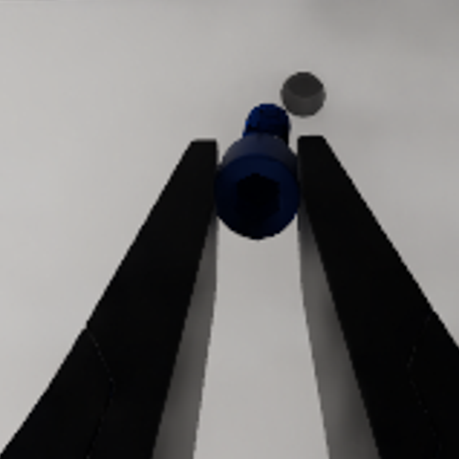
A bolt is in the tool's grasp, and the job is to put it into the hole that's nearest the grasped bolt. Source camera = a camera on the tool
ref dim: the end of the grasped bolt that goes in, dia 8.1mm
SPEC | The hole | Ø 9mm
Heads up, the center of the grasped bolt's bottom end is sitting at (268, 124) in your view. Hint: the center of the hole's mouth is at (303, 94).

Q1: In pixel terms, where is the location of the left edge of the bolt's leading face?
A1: (245, 120)

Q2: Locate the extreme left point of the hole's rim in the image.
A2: (281, 91)

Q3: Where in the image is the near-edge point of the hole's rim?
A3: (306, 72)

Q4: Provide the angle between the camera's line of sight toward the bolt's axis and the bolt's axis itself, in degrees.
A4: 21

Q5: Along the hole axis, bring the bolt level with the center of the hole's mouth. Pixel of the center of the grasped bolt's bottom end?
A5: (273, 98)

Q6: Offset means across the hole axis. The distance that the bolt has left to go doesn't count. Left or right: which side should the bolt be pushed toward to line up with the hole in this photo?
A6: right

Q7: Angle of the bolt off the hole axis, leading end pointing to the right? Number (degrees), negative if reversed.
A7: -1

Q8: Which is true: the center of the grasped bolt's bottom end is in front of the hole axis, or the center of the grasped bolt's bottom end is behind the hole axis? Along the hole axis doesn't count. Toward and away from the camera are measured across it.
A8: behind

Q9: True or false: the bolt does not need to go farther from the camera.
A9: True

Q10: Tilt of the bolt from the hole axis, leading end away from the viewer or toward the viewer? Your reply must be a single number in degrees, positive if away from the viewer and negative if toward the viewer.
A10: -4

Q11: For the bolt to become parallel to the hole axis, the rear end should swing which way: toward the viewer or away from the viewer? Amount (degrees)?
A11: 4 deg toward
